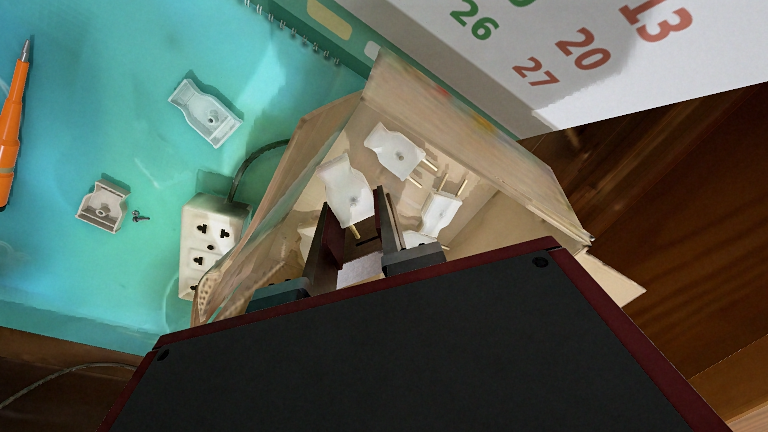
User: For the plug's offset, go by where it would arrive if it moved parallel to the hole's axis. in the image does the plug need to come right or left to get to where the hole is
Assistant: left

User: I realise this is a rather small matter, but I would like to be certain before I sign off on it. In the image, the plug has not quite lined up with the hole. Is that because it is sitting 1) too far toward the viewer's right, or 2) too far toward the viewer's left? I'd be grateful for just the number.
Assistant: 1

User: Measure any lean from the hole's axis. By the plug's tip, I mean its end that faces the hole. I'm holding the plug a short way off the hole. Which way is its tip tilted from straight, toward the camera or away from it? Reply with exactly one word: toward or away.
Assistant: away

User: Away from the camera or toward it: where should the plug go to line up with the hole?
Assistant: Toward it

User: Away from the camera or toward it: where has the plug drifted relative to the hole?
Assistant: Away from it

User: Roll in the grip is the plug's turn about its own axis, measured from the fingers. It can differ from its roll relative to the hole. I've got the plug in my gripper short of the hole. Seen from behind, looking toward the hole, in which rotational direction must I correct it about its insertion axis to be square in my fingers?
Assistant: Clockwise
